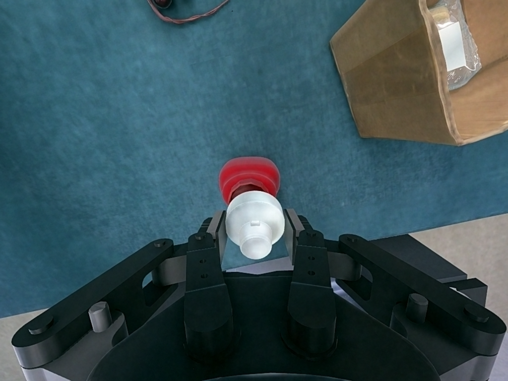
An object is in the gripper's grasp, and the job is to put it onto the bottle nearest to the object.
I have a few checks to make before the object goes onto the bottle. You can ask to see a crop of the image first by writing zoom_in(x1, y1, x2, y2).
zoom_in(190, 170, 290, 270)
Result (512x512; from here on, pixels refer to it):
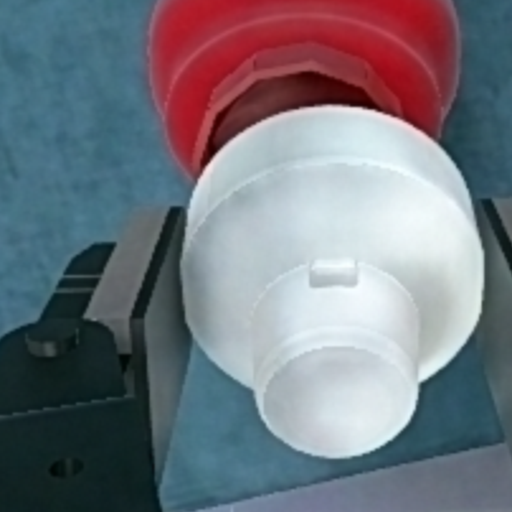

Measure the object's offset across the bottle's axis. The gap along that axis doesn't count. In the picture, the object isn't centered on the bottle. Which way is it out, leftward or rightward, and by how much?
Rightward, 3.9 mm

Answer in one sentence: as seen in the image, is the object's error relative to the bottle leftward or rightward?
Its error is rightward.

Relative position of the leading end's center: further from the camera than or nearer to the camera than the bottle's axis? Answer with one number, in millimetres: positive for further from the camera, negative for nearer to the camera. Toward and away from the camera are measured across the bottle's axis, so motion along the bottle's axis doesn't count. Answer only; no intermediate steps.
2.9

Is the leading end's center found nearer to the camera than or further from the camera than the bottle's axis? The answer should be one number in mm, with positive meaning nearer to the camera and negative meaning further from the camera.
-2.9

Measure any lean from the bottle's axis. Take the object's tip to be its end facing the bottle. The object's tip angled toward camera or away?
toward

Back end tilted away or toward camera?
away
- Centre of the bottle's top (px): [303, 170]
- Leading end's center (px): [330, 229]
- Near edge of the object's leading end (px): [329, 103]
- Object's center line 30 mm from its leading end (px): [336, 371]
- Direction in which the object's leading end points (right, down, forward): [-0.02, -0.48, 0.88]
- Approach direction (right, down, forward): [-0.02, -0.28, 0.96]
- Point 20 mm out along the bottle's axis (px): [302, 217]
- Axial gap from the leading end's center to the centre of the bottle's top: 17.3 mm
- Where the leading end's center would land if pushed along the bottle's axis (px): [328, 187]
